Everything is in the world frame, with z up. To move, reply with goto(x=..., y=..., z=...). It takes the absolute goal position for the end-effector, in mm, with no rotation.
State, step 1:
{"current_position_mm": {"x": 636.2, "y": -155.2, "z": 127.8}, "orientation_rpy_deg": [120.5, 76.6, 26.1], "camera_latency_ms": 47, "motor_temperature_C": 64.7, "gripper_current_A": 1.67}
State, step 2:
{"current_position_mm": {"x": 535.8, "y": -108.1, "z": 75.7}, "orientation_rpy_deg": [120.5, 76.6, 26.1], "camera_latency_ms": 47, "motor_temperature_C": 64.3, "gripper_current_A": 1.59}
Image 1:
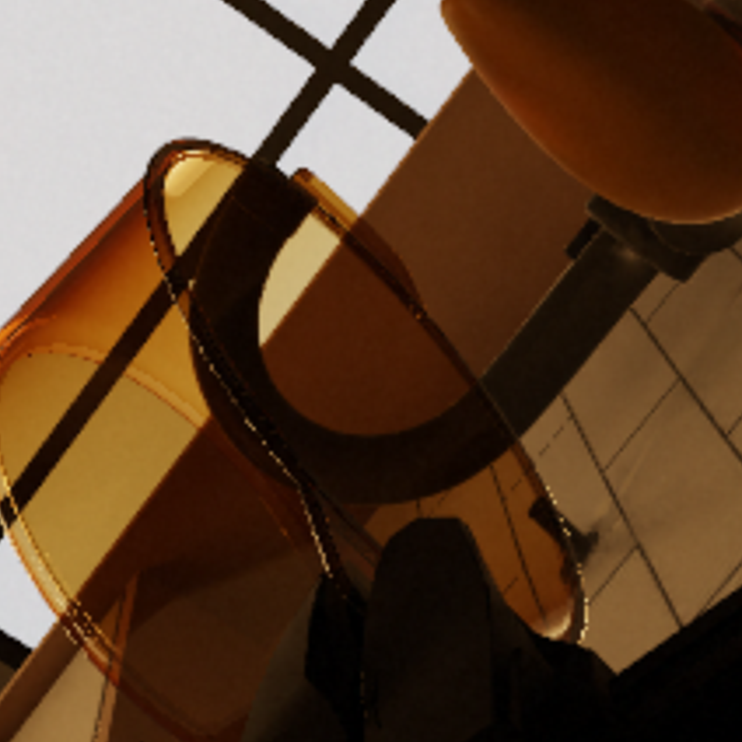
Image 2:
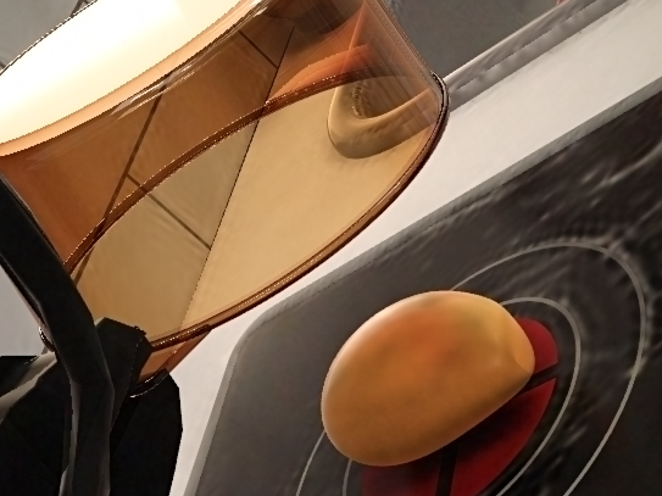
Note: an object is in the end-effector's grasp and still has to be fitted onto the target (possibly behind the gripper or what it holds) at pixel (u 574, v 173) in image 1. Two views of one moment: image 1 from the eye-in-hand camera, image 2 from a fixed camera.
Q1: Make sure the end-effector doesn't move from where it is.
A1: goto(x=535.8, y=-108.1, z=75.7)
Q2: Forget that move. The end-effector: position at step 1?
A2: {"x": 636.2, "y": -155.2, "z": 127.8}
